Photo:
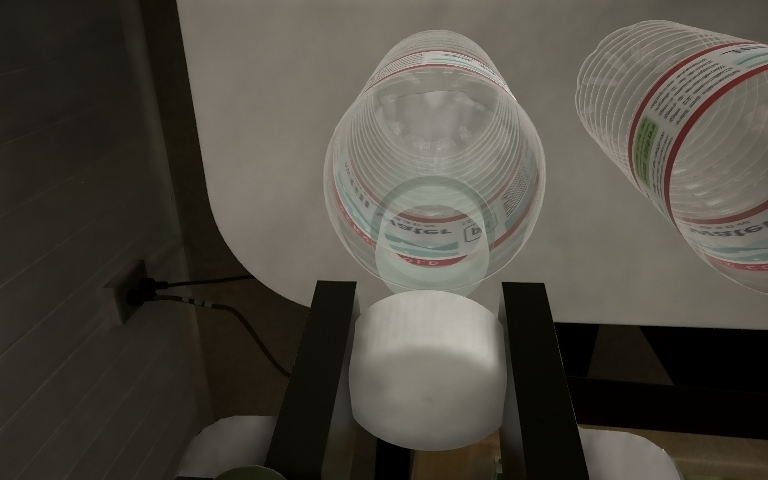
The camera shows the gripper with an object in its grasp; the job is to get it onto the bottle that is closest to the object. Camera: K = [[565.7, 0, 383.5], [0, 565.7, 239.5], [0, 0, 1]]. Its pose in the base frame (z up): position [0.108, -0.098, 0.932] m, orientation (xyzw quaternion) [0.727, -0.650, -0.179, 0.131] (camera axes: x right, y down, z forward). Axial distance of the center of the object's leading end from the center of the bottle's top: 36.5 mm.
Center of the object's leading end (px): x=428, y=350
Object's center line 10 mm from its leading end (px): x=426, y=397
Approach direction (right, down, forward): [0.09, -0.42, 0.90]
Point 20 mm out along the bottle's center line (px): x=430, y=278
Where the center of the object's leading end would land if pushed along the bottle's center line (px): x=431, y=256
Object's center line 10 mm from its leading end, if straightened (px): x=426, y=388
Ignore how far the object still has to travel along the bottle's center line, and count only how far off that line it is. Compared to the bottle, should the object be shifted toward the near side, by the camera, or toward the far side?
Toward the near side, 5.2 mm.
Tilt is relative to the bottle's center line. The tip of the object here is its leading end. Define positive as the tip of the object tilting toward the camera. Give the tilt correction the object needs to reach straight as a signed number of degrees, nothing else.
-11
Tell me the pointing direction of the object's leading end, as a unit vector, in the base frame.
[0.18, 0.02, -0.98]
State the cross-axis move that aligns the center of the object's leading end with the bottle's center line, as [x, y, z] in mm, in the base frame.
[5.2, 0.4, 0.0]
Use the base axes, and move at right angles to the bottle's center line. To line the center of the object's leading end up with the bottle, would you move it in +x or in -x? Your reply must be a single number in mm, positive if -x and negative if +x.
-5.2
